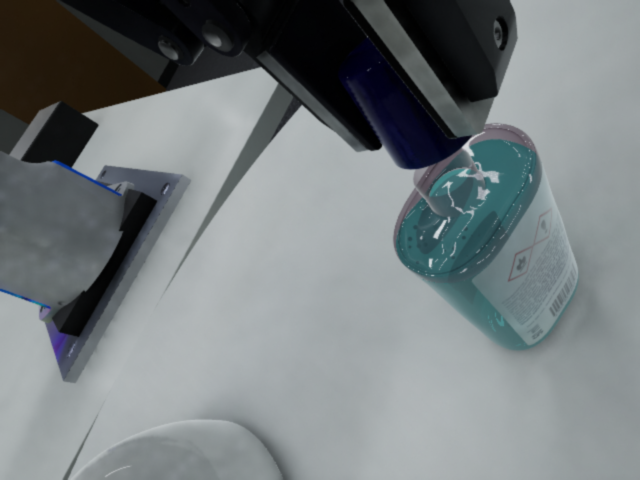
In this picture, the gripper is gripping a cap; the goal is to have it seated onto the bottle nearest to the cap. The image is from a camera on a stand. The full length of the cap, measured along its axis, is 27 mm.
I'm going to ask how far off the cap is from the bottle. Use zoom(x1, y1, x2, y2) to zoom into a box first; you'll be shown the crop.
zoom(340, 0, 610, 270)
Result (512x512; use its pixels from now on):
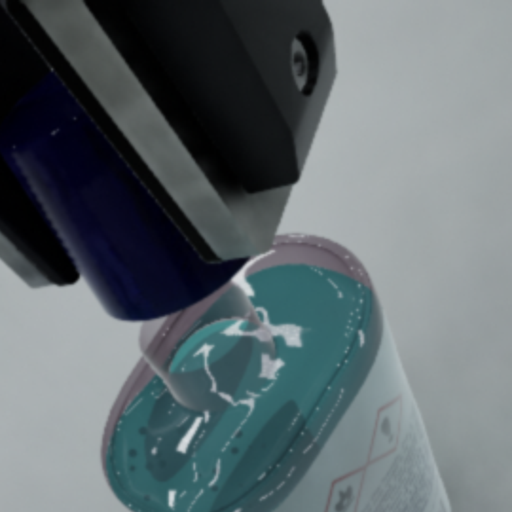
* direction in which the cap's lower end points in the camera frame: [0.57, 0.63, 0.53]
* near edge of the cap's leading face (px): [204, 300]
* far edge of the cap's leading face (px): [153, 232]
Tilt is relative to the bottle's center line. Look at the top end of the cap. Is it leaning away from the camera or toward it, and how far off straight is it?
Away from the camera, 14 degrees
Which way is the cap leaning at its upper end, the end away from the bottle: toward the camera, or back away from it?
Back away from it
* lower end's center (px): [176, 263]
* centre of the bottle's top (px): [220, 363]
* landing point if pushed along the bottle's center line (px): [217, 327]
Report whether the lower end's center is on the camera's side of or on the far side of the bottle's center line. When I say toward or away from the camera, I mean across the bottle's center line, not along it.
far side
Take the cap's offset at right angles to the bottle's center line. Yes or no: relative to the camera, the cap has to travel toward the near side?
Yes
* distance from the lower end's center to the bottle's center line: 6.4 mm
